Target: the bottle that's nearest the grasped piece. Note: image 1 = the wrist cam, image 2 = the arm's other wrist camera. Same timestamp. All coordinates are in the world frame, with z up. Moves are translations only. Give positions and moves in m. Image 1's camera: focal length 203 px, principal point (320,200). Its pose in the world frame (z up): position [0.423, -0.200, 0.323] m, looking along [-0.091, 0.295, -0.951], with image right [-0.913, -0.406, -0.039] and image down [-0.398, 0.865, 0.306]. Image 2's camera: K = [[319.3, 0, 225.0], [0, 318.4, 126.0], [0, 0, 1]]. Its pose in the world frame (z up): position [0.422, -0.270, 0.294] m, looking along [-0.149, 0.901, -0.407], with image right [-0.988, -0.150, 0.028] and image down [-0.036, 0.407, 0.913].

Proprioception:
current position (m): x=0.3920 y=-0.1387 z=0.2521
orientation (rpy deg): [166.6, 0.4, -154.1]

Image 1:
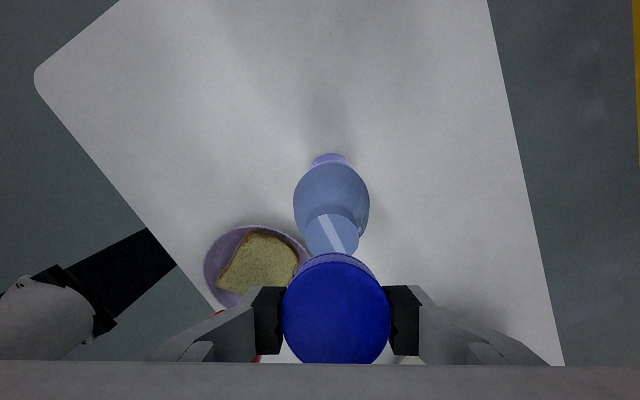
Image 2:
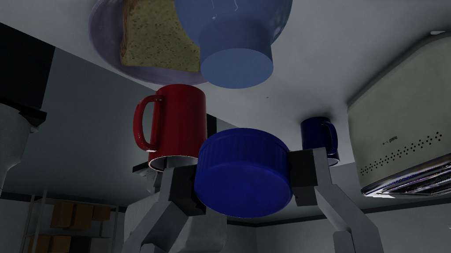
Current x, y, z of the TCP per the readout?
x=0.3920 y=-0.1387 z=0.2521
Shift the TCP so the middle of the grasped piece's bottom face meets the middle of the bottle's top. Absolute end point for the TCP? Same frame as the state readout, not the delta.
x=0.3944 y=-0.1440 z=0.2091
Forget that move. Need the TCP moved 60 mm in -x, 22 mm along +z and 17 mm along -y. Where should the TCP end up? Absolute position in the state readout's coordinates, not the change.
x=0.3320 y=-0.1557 z=0.2741
